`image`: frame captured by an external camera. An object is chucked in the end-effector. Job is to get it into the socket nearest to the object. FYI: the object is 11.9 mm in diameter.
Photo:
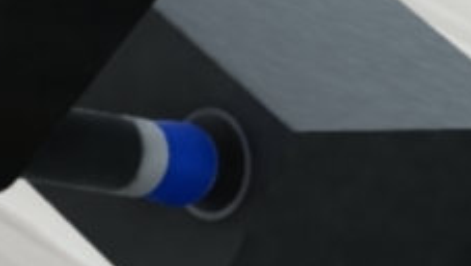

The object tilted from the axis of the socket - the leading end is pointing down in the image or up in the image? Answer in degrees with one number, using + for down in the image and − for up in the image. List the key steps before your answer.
Leading end at (191, 166)
20 mm back along its center line: (97, 151)
If it were straight, that would be at (86, 169)
The difference has a component of 17.6 px up in the image
At about 7.41 px/mm, that's 17.6 / 7.41 = 2.4 mm
Its tail end leans asin(2.4 / 20) = 7° that way, so its leading end points down in the image
Answer: 7

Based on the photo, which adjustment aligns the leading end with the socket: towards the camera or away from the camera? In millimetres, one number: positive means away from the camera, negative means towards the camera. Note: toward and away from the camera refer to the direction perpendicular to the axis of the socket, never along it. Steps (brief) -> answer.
Leading end at (191, 166), socket at (209, 163)
Gap along the axis ≈ 4.4 mm
Pushed straight in, it lands at (213, 165)
Its miss has a component of 3.8 px towards the camera
Scale that way ≈ 5.04 px/mm
Offset = 3.8 / 5.04 = 0.8 mm
Answer: 0.8

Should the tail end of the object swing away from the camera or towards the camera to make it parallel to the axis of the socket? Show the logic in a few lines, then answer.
If it were straight, the object would be seen about 45° from end-on
It's seen about 40° from end-on
Its tail end leans 45 - 40 = 5° towards the camera, so its leading end points away from the camera
Answer: Away

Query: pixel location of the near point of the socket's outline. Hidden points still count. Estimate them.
(245, 162)

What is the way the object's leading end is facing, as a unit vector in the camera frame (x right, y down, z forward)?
[0.53, 0.10, 0.84]

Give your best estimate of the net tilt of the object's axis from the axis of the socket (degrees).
9 degrees
